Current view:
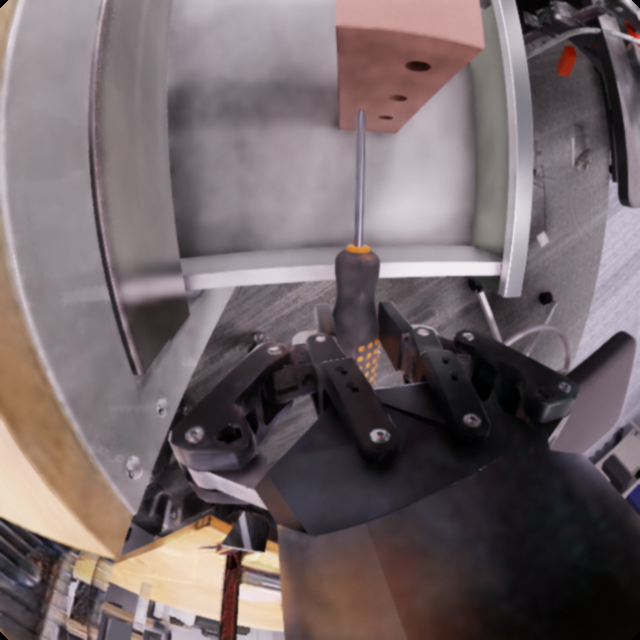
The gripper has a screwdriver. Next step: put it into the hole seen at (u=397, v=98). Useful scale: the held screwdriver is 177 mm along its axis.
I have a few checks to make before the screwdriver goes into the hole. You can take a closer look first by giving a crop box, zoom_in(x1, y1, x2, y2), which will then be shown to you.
zoom_in(280, 50, 420, 190)
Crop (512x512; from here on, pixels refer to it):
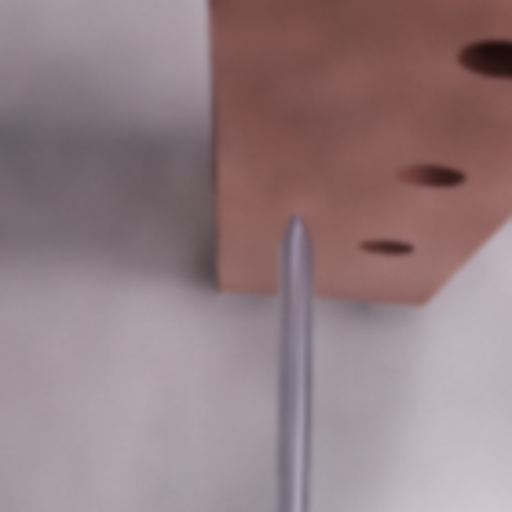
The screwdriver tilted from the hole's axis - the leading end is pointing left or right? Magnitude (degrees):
Left, 1°
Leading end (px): (296, 216)
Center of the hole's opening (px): (430, 176)
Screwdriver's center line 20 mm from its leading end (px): (294, 357)
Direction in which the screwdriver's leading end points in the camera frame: [0.01, -0.91, -0.41]
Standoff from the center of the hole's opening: 7.6 mm
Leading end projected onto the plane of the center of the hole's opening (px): (297, 165)
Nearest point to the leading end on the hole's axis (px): (430, 227)
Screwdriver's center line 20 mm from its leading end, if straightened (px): (292, 356)
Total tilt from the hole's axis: 1°
